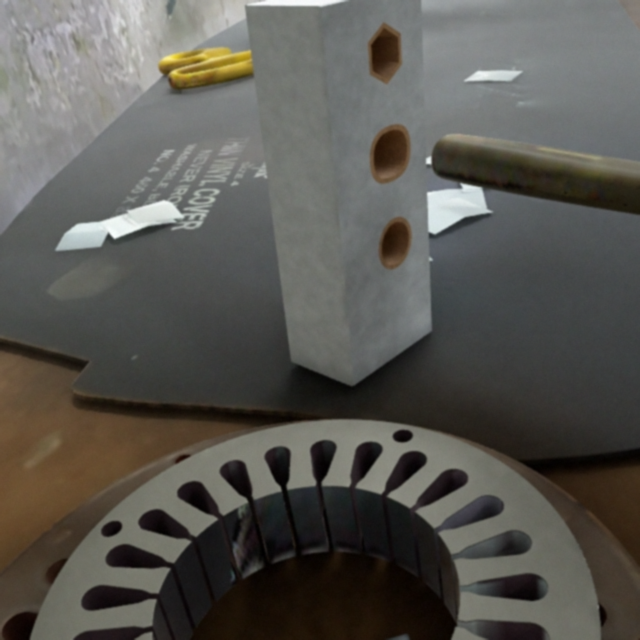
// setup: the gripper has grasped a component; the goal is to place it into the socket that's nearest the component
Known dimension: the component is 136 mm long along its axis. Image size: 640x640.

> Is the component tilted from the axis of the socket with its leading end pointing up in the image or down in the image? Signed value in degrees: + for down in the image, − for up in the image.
-1

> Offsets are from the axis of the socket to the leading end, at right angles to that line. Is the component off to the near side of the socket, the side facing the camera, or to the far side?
far

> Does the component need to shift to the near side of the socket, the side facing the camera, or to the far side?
near

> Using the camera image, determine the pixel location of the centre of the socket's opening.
[390, 154]

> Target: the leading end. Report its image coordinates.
[440, 155]

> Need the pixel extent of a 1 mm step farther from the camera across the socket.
2.3

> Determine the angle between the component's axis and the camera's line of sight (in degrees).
57

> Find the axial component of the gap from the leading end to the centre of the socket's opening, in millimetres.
11.2

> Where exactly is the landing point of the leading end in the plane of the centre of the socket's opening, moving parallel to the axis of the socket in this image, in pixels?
[404, 149]

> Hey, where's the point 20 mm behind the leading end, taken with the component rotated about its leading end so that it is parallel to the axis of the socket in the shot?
[509, 165]
